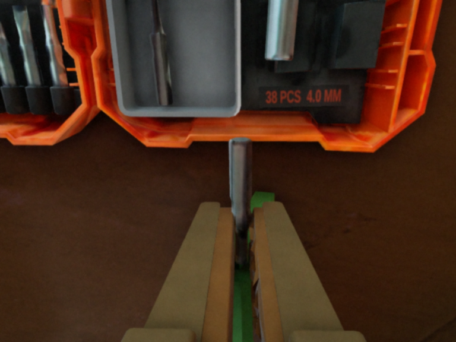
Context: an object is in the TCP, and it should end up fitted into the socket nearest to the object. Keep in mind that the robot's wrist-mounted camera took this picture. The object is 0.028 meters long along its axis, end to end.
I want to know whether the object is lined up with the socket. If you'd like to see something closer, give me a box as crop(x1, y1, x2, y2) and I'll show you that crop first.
crop(150, 110, 380, 340)
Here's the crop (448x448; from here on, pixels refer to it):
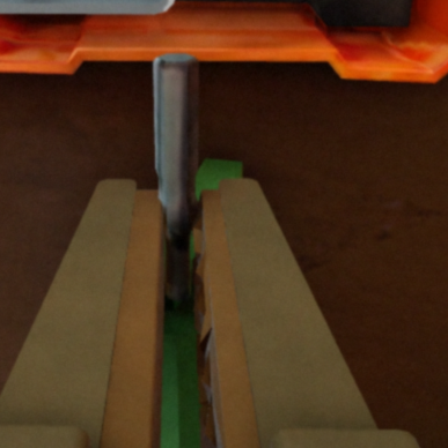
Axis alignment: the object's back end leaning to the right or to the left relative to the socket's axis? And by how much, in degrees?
right, 1°
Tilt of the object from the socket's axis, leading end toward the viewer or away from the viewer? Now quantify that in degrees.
0°
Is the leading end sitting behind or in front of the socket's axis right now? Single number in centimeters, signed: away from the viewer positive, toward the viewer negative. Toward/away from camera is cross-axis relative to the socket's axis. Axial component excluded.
-0.30
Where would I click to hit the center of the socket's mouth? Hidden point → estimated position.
[161, 296]
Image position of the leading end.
[178, 295]
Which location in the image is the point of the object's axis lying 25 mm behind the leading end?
[176, 86]
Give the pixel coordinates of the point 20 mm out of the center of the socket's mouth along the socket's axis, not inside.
[155, 144]
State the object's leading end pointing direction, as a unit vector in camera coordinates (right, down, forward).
[0.02, 0.94, 0.33]
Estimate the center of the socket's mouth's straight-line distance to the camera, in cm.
7.1 cm
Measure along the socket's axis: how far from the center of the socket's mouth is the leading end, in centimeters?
0.24 cm
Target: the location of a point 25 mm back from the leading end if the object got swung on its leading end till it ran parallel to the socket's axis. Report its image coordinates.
[173, 86]
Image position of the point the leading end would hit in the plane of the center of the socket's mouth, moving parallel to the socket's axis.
[178, 312]
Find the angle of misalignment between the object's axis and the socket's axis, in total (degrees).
1°
